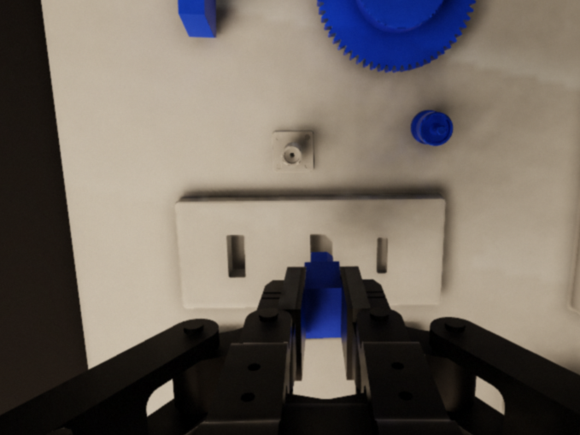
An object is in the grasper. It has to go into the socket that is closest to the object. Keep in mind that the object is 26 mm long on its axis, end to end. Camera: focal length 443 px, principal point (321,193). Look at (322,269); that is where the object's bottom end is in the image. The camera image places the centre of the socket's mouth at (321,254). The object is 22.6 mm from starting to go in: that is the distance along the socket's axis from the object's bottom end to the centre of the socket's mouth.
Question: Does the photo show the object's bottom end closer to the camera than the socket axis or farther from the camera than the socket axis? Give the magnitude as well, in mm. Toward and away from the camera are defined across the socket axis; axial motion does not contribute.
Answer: closer, 1.9 mm
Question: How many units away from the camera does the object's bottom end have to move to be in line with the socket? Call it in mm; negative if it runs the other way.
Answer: 1.9
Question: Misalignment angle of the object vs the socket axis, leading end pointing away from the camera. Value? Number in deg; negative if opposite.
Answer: -13
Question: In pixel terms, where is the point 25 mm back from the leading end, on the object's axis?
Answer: (323,312)
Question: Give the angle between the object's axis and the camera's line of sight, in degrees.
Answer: 34 deg
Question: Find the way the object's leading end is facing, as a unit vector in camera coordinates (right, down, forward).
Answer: [-0.01, -0.42, 0.91]
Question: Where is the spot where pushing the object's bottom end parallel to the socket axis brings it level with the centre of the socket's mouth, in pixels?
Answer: (321,250)
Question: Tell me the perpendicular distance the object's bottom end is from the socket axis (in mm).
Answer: 1.9 mm
